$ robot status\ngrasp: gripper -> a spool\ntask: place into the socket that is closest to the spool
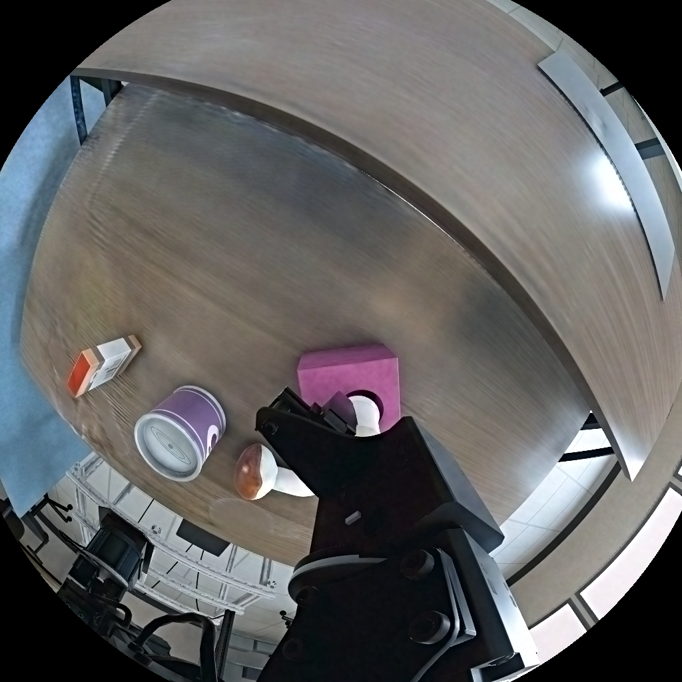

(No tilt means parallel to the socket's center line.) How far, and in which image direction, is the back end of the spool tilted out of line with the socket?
5° to the left

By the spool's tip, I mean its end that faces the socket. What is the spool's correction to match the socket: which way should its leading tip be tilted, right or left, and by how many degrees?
Left, 5 degrees

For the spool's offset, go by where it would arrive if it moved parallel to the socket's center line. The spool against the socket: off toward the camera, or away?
away

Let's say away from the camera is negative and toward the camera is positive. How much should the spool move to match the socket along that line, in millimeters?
+1.2 mm

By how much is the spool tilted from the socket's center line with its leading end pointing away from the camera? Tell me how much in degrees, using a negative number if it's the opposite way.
7

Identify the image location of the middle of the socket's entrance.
[360, 411]

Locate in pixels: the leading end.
[357, 415]

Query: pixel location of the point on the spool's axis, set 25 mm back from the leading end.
[357, 431]

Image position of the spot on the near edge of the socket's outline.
[354, 390]

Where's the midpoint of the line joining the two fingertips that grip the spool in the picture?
[356, 428]

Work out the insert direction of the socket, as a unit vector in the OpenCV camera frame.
[-0.06, -0.20, 0.98]

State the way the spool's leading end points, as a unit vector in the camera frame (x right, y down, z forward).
[0.06, -0.11, 0.99]

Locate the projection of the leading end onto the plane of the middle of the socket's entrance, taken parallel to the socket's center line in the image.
[357, 414]

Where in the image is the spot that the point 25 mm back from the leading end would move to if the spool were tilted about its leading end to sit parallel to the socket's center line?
[362, 434]
